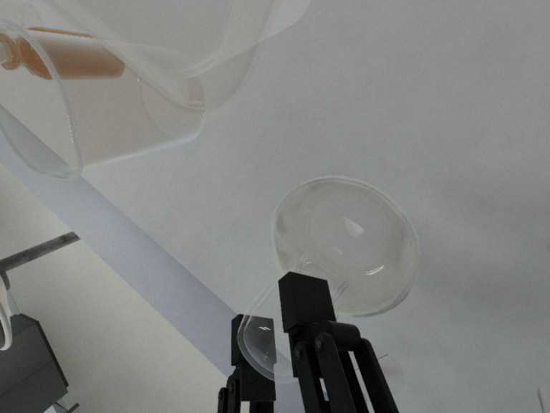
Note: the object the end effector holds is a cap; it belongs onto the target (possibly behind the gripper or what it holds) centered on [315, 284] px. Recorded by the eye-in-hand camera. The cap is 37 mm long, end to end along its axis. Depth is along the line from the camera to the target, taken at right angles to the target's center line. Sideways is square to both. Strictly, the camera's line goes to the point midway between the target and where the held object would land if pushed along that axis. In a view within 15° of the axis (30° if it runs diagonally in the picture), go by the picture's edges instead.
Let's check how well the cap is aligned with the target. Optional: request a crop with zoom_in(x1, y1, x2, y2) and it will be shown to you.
zoom_in(240, 200, 410, 370)
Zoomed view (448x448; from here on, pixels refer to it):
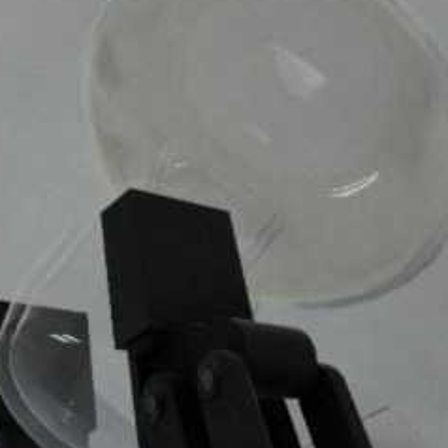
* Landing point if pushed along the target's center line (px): (190, 227)
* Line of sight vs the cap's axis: 45°
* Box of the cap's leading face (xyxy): [87, 177, 262, 339]

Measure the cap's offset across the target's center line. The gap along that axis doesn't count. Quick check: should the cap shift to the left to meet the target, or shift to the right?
It should shift to the right.

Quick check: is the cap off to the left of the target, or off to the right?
It's off to the left.

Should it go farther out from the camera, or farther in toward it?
Farther in toward the camera, 2 mm.
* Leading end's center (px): (170, 259)
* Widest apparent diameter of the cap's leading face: 195 px
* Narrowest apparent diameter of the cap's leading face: 136 px
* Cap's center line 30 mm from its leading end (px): (87, 381)

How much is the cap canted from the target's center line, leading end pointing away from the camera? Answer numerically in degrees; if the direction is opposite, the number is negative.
-1
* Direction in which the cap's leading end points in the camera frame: [0.49, -0.34, 0.80]
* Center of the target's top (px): (199, 223)

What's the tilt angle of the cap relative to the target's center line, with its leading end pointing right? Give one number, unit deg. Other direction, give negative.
+1
